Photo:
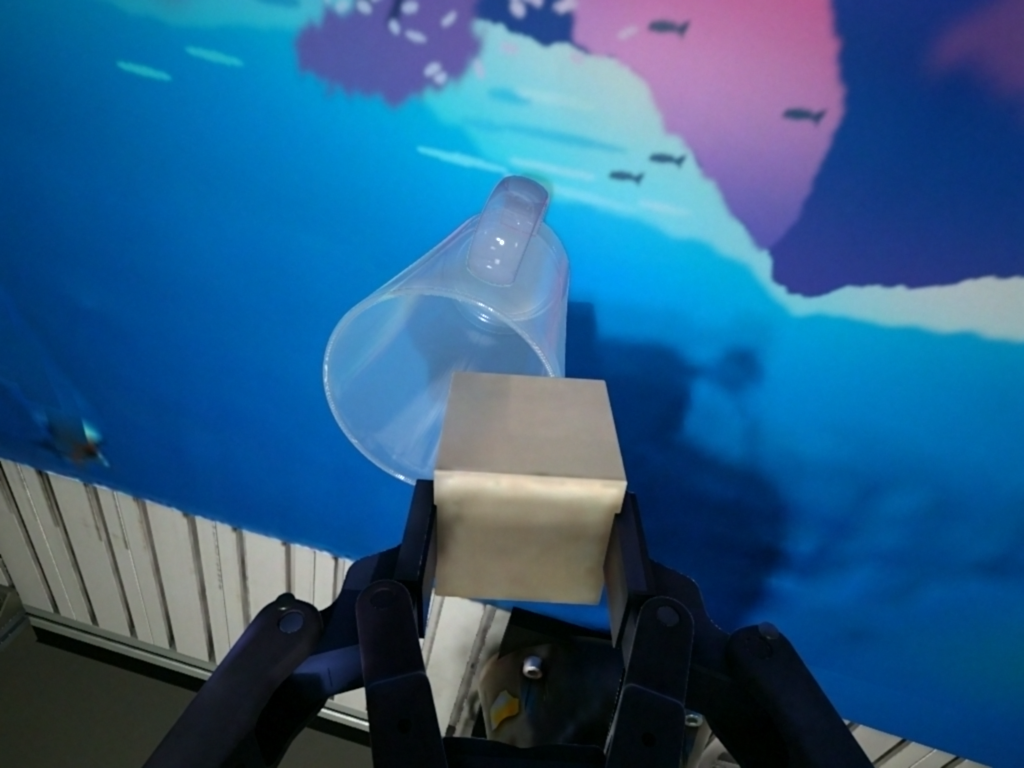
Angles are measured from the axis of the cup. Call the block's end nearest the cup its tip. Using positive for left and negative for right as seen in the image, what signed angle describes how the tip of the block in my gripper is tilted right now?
9°

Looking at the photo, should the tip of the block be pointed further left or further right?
It should be pointed further right.

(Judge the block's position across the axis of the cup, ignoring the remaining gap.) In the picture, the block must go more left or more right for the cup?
More left

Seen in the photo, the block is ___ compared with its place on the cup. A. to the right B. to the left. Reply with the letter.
A

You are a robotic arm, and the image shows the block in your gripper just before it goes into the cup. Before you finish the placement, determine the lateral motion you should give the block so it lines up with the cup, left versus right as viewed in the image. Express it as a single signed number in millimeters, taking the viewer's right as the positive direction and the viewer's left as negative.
-32 mm

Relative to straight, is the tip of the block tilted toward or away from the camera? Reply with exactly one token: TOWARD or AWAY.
AWAY

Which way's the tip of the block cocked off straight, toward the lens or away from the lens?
Away

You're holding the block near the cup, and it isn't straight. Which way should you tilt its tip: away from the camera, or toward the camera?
toward
